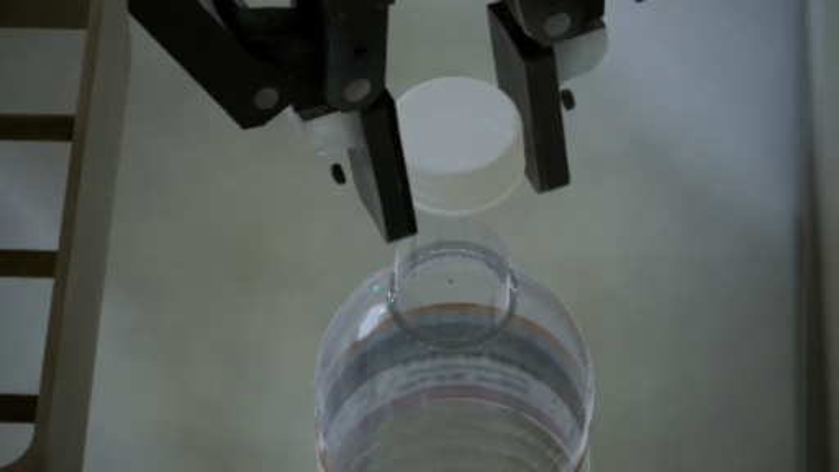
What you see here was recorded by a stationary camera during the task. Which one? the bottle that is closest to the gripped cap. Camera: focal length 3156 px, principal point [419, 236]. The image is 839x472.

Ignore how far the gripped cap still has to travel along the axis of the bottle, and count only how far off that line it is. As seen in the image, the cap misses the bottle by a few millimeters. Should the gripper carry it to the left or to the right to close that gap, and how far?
To the left, 0.7 mm
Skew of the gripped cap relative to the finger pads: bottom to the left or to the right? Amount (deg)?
left, 2 deg
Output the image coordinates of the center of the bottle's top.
[452, 290]
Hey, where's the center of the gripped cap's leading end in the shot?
[455, 164]
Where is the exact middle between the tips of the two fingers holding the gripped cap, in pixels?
[463, 193]
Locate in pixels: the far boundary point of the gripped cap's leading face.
[455, 113]
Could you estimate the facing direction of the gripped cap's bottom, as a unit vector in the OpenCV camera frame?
[0.03, 0.65, 0.76]
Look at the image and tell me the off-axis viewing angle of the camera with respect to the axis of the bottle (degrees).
36 deg
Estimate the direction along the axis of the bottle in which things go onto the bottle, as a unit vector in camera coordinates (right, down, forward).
[0.01, 0.60, 0.80]
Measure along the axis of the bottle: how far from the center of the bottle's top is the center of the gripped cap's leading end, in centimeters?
4.34 cm
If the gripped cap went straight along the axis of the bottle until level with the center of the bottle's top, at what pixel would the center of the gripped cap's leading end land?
[456, 289]
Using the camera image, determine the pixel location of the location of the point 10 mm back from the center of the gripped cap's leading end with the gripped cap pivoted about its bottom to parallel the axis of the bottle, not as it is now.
[455, 134]
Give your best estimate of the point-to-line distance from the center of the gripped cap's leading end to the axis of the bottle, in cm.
0.08 cm
